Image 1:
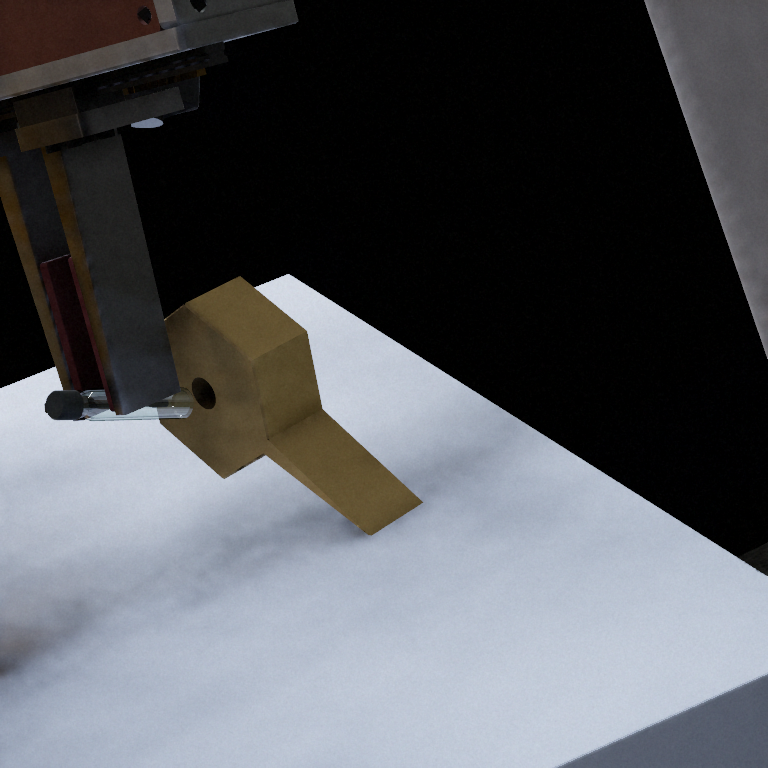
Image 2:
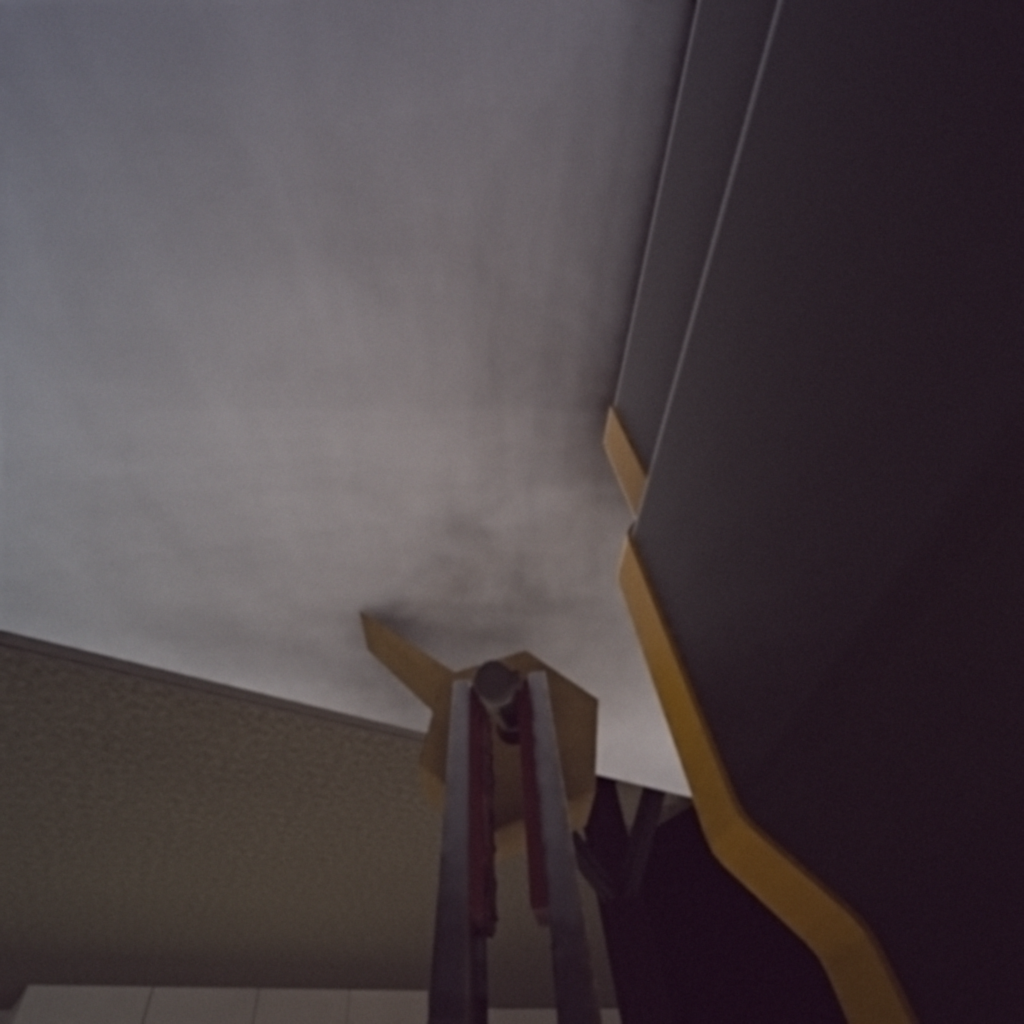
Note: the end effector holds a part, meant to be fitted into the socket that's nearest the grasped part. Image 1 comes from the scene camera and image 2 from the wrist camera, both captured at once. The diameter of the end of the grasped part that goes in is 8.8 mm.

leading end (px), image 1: (184, 402)
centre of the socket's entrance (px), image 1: (203, 393)
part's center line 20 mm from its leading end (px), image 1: (131, 403)
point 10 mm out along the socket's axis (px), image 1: (177, 407)
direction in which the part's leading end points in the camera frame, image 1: [0.64, -0.01, 0.77]
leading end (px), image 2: (511, 714)
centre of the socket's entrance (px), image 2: (513, 728)
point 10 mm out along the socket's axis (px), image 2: (514, 708)
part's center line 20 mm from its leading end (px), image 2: (505, 702)
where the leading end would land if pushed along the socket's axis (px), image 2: (510, 729)
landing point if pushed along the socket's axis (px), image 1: (204, 391)
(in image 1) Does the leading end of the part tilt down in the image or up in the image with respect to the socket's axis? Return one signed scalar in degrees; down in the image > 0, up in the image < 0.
+19
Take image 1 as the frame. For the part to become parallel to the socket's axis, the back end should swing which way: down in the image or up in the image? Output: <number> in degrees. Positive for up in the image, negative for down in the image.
-19
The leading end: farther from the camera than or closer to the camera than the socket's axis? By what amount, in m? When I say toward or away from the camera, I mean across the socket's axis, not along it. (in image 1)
0.0008 m closer
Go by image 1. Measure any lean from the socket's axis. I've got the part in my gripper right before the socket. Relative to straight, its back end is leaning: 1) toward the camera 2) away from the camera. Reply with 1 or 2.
1
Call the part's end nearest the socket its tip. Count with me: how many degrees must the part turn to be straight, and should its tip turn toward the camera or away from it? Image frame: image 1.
14 degrees, toward the camera.
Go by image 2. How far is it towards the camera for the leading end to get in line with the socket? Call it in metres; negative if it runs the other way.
-0.0005
